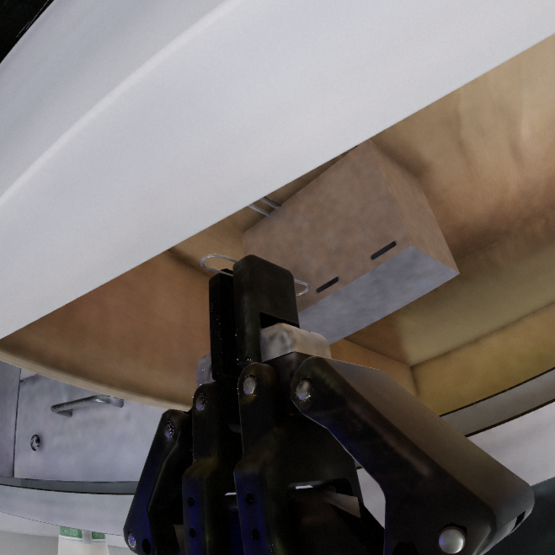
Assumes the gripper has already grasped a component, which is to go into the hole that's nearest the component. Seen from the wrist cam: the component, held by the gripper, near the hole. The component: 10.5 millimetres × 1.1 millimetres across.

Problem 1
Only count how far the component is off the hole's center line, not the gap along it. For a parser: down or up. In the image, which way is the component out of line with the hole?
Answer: down
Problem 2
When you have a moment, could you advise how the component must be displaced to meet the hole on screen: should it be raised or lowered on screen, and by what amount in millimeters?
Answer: Raised, 5.4 mm
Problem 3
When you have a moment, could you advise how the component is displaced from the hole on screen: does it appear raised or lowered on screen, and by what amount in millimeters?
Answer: Lowered, 5.4 mm
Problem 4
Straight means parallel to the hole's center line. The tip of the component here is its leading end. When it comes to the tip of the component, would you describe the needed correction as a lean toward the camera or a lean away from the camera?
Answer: Toward
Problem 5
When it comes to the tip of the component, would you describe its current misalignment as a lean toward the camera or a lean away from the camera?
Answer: Away
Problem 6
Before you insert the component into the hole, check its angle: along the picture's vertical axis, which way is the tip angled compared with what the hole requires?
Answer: Up
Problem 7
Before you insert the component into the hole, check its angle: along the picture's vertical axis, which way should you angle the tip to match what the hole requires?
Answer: Down
